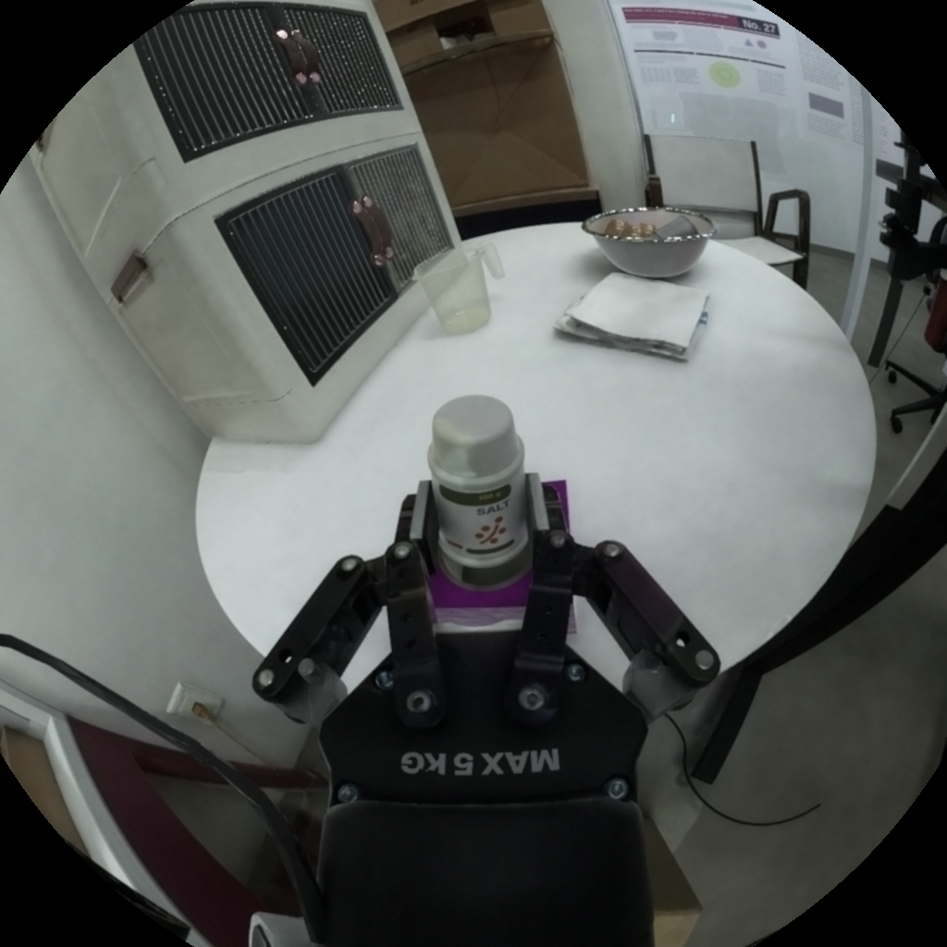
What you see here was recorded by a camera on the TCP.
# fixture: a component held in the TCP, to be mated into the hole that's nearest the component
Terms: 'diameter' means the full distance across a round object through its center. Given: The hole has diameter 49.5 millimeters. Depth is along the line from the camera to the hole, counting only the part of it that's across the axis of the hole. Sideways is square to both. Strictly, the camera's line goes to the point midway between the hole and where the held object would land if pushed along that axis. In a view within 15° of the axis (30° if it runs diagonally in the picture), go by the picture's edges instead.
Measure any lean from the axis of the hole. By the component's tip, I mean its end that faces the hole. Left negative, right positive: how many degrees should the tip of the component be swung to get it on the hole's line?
12°
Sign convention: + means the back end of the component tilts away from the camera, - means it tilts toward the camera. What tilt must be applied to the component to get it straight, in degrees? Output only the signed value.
-2
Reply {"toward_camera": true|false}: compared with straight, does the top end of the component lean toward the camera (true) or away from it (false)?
{"toward_camera": false}
